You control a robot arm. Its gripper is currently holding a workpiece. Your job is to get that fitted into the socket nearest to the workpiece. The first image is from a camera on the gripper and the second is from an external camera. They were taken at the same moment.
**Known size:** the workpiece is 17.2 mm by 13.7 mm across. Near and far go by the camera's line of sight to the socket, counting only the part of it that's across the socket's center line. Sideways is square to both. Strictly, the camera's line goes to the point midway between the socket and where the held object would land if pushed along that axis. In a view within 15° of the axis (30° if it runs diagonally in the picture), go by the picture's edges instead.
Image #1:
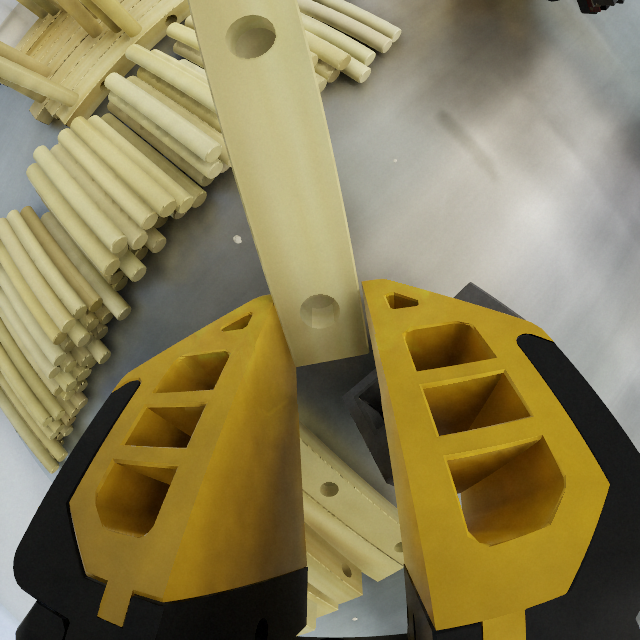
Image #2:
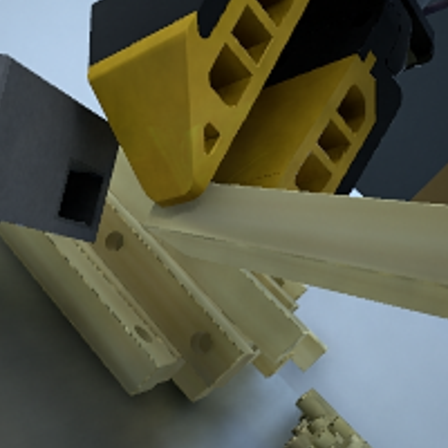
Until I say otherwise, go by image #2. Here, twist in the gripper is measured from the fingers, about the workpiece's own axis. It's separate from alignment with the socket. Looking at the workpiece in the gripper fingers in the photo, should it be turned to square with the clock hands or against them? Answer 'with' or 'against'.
with
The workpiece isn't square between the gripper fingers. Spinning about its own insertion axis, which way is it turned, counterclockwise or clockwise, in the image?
counterclockwise
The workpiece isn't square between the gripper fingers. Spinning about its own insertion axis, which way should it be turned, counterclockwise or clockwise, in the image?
clockwise
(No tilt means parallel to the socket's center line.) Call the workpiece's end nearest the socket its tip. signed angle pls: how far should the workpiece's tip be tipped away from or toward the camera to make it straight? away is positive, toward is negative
-28°
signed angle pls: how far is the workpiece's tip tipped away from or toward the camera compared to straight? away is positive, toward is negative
+28°
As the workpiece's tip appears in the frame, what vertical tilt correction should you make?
Tip tilted up
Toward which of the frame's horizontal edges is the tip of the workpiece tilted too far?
Toward the bottom edge
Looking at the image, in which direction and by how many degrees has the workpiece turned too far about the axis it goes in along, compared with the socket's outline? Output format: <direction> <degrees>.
clockwise 15
